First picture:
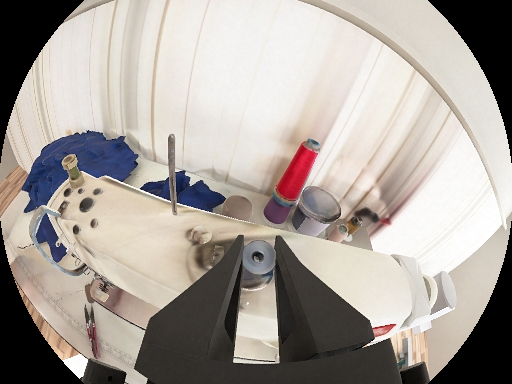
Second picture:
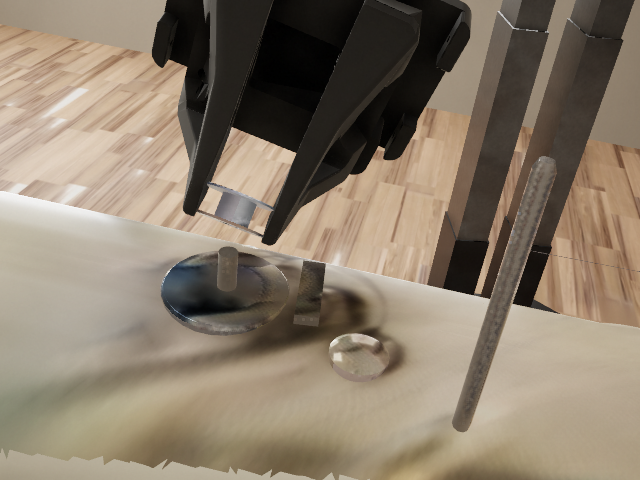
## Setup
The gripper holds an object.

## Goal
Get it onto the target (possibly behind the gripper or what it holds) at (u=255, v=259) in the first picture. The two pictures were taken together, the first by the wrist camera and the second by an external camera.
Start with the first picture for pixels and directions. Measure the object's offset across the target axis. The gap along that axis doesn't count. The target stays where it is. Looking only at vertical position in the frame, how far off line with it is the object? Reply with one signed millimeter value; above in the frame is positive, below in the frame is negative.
-0.8 mm
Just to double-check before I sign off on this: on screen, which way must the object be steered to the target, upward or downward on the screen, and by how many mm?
Upward, 0.8 mm
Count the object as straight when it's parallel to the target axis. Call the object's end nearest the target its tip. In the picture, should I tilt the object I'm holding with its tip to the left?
Yes
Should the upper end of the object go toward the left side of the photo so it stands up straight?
No
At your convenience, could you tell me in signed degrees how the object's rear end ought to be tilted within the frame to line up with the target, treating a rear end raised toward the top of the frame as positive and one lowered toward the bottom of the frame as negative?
+35°
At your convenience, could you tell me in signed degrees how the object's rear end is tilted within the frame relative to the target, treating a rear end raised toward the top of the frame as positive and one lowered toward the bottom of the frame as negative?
-35°
